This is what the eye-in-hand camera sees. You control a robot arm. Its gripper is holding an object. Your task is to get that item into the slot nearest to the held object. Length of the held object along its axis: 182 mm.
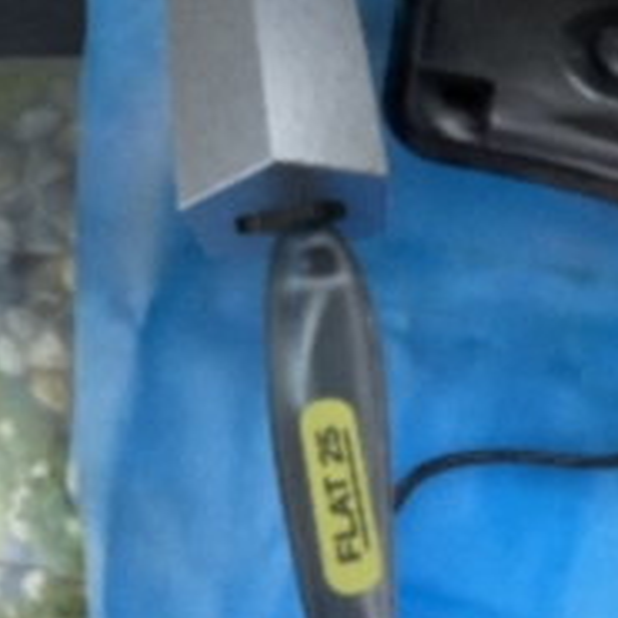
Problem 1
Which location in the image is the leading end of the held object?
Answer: (305, 219)
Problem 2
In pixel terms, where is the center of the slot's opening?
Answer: (290, 218)
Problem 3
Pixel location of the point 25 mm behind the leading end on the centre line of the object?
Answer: (318, 334)
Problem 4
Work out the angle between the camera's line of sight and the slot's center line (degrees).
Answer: 62°
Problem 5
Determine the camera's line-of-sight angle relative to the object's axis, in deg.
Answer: 57°
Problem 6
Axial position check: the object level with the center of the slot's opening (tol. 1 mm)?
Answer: Yes
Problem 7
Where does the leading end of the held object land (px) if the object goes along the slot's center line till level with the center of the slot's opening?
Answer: (304, 216)
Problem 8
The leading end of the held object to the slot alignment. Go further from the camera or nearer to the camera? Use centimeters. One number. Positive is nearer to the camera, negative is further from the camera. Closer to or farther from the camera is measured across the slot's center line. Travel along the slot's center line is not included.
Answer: 0.02
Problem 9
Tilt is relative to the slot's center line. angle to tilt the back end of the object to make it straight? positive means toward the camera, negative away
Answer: -5°
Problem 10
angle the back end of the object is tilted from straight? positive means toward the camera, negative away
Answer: +5°
